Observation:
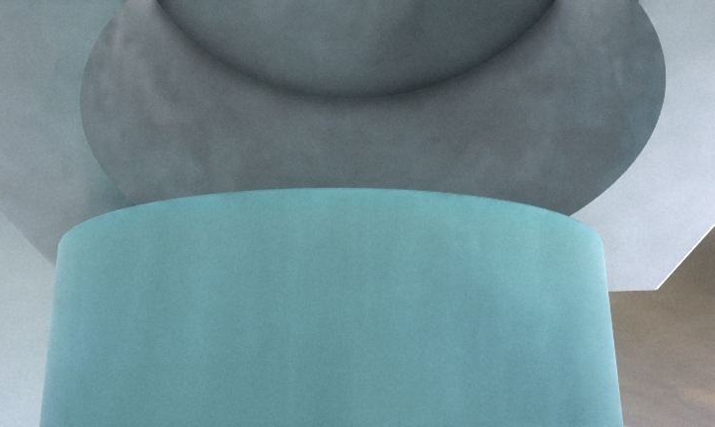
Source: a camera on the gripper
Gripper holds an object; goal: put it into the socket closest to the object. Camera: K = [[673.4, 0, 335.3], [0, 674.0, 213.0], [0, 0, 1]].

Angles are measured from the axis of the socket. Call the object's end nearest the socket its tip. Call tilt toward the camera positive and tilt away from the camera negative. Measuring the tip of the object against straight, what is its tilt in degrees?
+14.9°
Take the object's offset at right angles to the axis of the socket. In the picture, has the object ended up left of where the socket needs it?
Yes
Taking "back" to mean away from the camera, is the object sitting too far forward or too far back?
too far back
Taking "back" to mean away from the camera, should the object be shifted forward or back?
forward
